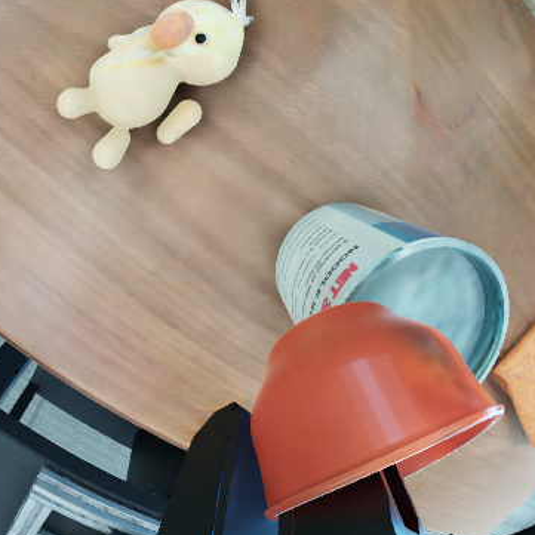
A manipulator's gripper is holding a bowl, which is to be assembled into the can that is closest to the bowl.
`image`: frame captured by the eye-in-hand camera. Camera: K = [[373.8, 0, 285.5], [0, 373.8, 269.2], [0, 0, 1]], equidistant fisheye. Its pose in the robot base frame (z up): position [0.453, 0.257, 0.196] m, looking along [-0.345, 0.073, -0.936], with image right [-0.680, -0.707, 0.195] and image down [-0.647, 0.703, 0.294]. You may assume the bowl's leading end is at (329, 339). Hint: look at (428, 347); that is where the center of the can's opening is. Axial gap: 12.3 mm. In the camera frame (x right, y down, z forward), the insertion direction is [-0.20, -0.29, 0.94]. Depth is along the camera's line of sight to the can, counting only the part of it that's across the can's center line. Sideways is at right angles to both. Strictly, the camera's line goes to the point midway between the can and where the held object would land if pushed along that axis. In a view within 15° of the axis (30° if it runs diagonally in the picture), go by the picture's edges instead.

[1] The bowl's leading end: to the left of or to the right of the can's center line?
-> Left
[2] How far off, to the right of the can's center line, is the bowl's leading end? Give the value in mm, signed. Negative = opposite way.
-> -16.7
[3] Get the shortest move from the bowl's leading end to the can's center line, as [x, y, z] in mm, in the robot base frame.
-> [-34.2, -15.6, 0.0]
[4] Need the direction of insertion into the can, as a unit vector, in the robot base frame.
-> [0.00, 0.00, -1.00]
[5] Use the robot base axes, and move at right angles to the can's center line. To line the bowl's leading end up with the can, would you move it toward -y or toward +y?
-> -y
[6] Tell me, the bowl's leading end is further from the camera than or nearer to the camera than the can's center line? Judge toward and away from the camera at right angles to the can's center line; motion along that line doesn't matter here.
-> Nearer
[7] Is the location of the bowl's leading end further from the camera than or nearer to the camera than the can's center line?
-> Nearer
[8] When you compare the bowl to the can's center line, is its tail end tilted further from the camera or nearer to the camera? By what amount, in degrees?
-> 27.8° further
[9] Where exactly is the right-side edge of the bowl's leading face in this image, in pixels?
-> (386, 304)
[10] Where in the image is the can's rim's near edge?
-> (372, 279)
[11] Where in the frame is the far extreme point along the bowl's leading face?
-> (357, 353)
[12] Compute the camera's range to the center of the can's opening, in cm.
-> 11.2 cm
